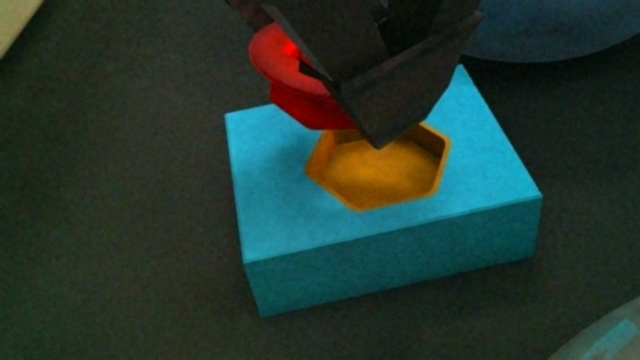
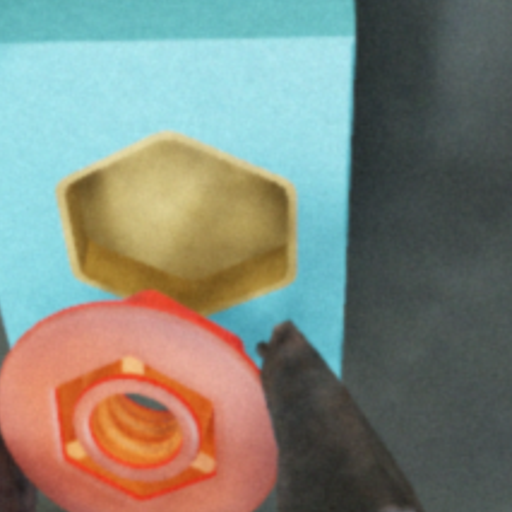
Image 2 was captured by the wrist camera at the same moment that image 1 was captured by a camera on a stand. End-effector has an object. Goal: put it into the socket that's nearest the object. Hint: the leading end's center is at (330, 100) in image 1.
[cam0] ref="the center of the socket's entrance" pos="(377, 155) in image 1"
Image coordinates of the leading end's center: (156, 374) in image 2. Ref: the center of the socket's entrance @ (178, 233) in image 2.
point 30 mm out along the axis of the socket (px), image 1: (369, 49)
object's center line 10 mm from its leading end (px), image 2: (139, 421)
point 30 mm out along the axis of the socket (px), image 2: (154, 407)
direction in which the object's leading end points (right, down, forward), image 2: [0.22, -0.50, 0.84]
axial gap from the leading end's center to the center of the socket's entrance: 1.75 cm
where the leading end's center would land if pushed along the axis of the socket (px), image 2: (169, 280)
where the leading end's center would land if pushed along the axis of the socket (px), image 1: (338, 158)
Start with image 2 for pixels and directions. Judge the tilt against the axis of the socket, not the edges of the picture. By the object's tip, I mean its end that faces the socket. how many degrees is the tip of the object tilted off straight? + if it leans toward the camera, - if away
-13°
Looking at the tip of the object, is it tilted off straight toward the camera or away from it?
Away
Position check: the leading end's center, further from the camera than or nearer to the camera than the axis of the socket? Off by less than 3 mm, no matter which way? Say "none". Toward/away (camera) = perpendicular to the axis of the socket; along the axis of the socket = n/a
further
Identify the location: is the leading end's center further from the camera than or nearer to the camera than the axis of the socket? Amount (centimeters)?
0.94 cm further
